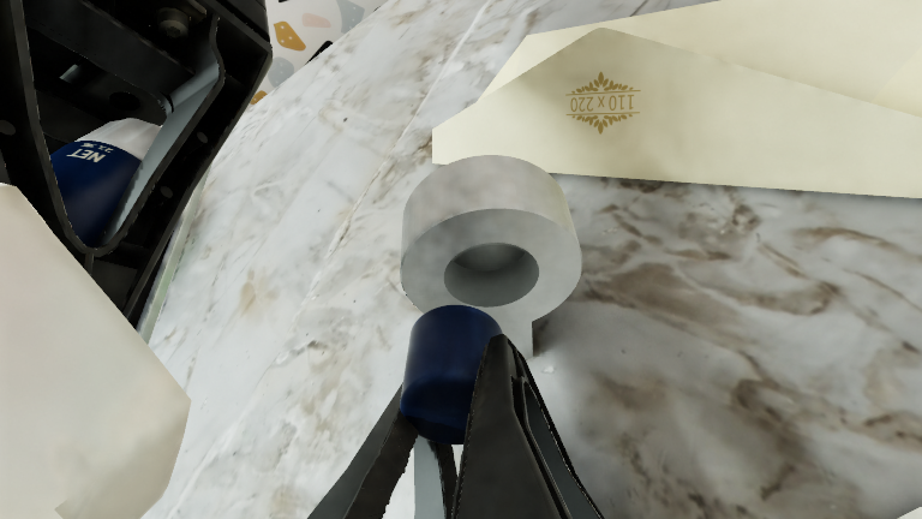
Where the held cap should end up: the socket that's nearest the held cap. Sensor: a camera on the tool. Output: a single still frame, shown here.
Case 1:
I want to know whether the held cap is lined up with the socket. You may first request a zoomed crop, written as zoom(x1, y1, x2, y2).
zoom(350, 190, 630, 470)
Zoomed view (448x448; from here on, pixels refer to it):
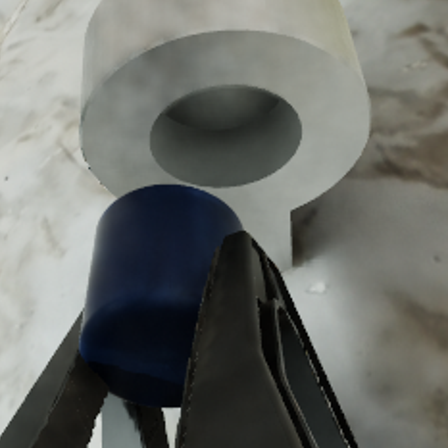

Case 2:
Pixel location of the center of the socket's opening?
(225, 139)

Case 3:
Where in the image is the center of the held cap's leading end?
(170, 240)

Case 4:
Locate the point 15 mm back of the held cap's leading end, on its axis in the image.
(166, 306)

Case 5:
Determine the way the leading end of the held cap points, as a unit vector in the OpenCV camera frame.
[0.03, -0.57, 0.82]

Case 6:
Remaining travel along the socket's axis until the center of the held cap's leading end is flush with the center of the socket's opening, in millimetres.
15.6 mm

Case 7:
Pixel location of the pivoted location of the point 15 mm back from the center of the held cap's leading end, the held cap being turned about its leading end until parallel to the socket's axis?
(173, 317)

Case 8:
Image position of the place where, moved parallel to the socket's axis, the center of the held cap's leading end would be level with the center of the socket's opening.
(167, 171)

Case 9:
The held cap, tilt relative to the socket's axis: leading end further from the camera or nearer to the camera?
Further

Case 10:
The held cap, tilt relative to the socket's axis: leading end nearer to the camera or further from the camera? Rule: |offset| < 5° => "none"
Further

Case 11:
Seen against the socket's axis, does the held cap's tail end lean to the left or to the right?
Left

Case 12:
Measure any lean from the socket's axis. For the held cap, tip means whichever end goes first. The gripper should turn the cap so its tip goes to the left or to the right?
So the tip goes to the left.

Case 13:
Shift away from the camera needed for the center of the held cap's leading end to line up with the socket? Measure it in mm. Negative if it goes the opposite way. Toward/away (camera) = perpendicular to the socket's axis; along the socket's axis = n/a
-7.7

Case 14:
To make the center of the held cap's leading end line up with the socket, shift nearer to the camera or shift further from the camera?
Nearer

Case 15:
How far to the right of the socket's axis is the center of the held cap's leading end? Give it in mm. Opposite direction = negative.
-11.2

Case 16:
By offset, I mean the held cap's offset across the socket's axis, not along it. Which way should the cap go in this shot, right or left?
It should go right.

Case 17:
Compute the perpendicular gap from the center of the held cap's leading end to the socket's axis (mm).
13.6
